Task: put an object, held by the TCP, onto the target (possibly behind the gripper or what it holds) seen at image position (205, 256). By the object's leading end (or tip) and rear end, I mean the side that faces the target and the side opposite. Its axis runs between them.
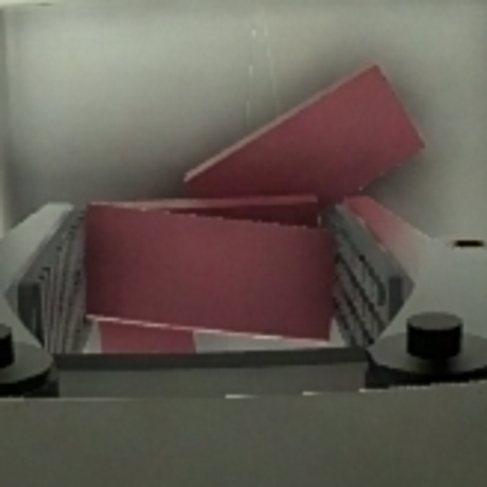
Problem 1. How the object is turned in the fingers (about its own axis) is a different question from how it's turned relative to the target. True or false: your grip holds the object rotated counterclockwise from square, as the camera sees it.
False
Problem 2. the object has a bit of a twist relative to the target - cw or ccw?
cw
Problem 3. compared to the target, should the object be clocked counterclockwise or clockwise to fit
counterclockwise
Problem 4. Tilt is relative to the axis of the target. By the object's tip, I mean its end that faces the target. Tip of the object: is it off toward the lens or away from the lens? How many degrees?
Away from the lens, 25°
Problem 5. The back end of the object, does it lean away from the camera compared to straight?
No
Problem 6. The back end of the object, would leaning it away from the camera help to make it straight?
Yes
